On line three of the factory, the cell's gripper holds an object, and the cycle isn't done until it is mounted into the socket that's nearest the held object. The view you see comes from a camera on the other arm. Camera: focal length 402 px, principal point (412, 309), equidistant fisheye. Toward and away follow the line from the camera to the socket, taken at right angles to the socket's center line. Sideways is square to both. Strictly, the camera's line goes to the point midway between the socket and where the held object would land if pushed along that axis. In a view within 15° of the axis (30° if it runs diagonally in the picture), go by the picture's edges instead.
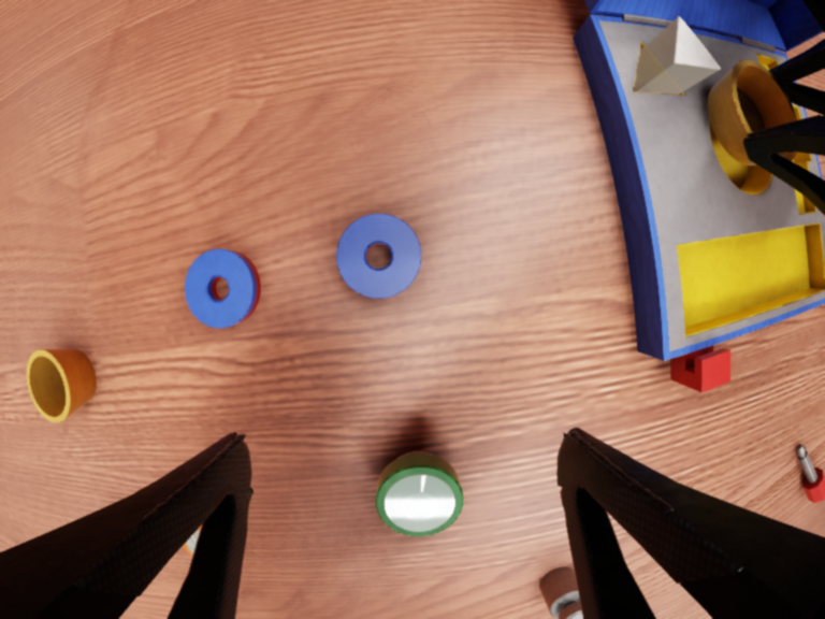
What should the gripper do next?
Shift the object 12.5 mm down in the image and 1.9 mm farther from the camera. Then guide it straight in.

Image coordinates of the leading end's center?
(738, 123)

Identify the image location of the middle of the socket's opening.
(744, 144)

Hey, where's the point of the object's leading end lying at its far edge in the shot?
(759, 116)

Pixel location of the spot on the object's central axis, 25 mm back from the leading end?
(767, 110)

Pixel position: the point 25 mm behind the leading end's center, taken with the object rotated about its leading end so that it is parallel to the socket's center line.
(768, 111)

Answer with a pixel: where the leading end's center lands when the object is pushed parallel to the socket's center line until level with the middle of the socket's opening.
(734, 124)
